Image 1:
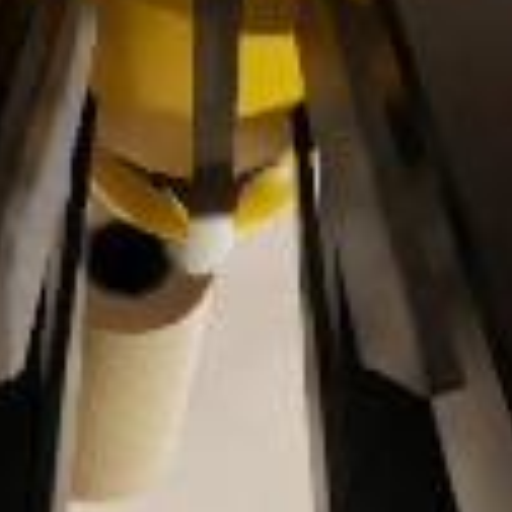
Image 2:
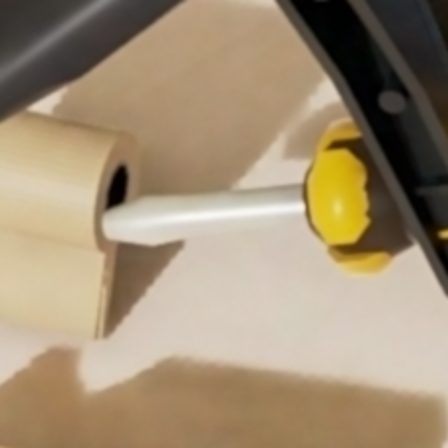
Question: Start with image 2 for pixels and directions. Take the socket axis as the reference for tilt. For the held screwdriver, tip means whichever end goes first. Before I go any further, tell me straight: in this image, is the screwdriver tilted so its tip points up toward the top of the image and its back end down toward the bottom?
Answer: No
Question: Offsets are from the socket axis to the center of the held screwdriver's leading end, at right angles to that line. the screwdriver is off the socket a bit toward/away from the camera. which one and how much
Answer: toward, 4 mm
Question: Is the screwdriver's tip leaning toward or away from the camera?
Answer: It's leaning away from the camera.
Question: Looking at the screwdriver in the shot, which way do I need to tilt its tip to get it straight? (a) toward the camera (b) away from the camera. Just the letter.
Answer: a
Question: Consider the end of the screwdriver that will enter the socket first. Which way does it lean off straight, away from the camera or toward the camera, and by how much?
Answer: Away from the camera, 7°
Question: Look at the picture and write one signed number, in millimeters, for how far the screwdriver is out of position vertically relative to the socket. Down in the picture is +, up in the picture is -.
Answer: +4 mm
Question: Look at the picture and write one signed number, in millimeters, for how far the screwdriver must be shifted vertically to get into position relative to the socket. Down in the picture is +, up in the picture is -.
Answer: -4 mm
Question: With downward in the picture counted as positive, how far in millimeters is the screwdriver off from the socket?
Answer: +4 mm
